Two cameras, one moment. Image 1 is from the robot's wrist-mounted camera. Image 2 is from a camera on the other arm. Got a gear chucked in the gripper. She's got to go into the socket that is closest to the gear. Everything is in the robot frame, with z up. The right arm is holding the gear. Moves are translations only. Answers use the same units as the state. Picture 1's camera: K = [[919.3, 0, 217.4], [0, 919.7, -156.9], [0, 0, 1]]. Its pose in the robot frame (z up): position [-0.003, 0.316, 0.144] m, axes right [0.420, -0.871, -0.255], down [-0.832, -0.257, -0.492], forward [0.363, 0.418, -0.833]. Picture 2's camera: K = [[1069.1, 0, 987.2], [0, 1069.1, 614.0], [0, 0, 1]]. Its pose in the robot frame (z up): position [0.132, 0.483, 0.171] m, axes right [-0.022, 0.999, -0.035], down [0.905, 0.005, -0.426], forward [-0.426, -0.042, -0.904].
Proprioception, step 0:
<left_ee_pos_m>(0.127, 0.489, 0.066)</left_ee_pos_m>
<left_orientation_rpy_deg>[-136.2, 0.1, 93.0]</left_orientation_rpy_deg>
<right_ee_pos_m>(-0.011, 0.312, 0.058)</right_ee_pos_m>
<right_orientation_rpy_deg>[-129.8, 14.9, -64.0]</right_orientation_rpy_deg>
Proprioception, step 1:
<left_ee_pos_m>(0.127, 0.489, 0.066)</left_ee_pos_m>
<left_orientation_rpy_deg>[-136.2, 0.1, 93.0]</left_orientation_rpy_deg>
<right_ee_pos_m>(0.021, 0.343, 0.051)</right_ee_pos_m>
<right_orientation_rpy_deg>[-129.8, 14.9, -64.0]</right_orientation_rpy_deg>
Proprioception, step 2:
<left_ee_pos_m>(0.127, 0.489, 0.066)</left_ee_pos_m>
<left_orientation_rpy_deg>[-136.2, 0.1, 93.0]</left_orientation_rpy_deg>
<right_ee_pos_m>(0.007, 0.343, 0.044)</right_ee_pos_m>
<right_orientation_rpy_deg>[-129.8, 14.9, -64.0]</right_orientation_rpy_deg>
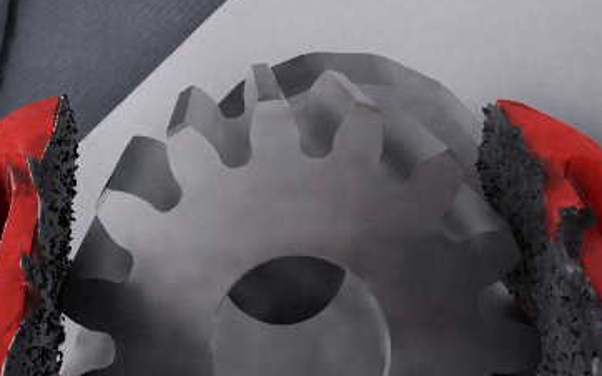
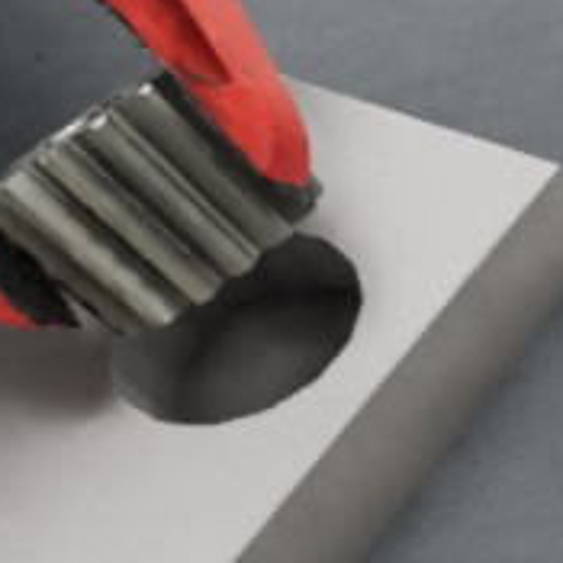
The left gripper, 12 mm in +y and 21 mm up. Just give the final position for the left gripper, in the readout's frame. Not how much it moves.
(0.127, 0.501, 0.087)

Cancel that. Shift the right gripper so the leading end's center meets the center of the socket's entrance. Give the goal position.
(0.012, 0.340, 0.034)
